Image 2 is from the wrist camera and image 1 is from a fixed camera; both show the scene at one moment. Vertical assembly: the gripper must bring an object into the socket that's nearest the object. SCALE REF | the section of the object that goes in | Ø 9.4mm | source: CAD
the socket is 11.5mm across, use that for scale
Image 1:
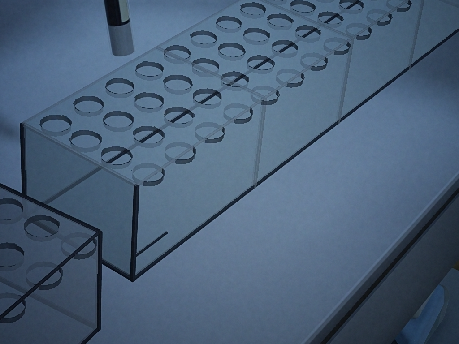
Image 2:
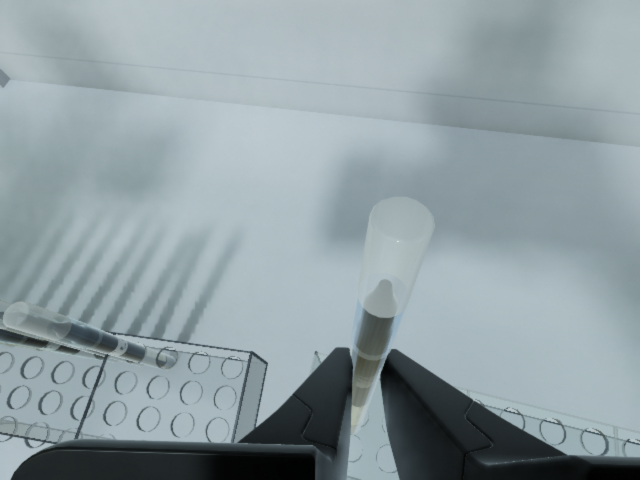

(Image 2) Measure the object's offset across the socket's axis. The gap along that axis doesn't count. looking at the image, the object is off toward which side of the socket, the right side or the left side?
the left side
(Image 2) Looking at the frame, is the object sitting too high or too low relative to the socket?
Too low
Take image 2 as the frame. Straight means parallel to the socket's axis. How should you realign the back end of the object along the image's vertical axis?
Tilt it down
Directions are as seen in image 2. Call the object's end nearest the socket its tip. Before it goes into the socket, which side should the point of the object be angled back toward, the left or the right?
It should be angled back toward the right.
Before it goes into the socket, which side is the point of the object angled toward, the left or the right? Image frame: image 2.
It's angled toward the left.
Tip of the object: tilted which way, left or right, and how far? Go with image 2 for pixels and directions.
4° to the left
